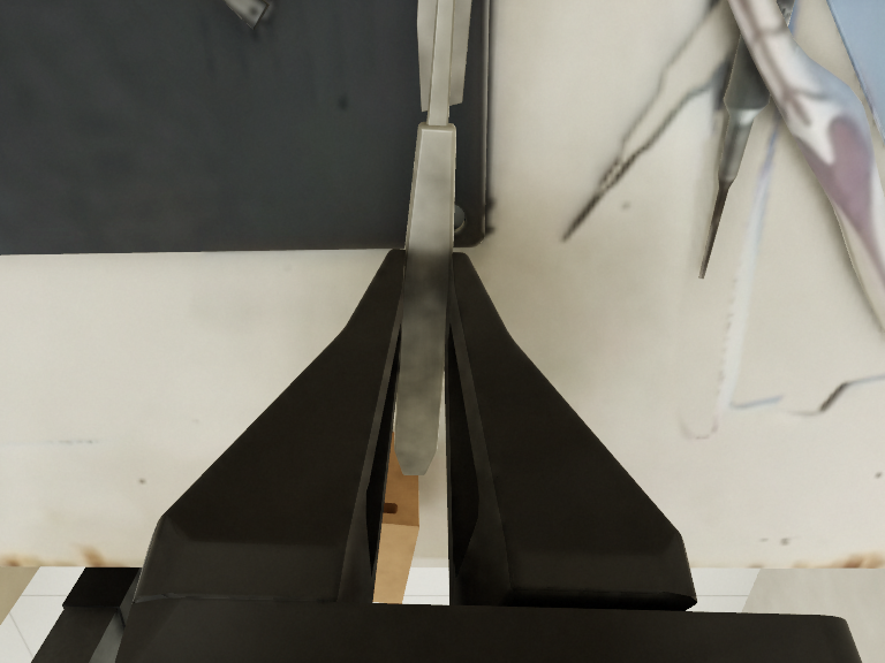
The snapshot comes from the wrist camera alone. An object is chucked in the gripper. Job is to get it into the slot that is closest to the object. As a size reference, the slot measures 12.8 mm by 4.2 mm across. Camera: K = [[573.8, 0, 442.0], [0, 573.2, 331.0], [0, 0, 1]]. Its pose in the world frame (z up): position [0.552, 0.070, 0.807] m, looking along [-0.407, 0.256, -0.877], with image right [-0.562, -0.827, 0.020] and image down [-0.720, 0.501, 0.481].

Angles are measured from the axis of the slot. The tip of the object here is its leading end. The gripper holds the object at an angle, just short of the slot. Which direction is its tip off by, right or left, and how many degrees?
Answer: Right, 5.6 degrees

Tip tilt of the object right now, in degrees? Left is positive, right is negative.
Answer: -5.6°

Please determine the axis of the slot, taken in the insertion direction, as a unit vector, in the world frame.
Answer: [-0.71, 0.70, 0.00]

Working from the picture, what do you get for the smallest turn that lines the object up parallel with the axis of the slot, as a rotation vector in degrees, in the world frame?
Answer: [6, 6, -6]

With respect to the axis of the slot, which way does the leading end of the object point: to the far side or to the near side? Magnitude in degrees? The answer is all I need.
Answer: 9.7° to the far side

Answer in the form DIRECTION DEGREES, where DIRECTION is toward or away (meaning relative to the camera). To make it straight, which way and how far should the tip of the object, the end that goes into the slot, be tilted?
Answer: toward 9.7

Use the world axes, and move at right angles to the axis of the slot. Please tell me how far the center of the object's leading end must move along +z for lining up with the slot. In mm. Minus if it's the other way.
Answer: -0.6

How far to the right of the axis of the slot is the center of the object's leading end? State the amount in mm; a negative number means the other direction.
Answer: 8.9

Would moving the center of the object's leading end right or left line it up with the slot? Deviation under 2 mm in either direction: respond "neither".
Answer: left

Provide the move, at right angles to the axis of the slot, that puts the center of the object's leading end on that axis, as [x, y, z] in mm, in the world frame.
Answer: [6.2, 6.3, -0.6]

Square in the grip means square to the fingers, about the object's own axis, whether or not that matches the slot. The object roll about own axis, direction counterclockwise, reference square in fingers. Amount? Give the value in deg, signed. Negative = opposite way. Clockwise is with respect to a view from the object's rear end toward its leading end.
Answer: 2.2

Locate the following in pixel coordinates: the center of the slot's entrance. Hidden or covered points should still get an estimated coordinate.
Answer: (376, 506)

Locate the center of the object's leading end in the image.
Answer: (414, 472)

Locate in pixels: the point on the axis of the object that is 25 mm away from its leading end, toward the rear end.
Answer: (417, 411)

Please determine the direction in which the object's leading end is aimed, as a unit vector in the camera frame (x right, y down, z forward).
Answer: [-0.07, 0.79, 0.61]

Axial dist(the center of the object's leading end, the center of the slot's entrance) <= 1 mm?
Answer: no

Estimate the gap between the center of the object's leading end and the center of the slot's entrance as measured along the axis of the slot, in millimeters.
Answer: 16.0

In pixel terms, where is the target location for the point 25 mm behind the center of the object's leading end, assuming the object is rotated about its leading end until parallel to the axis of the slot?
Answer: (428, 402)
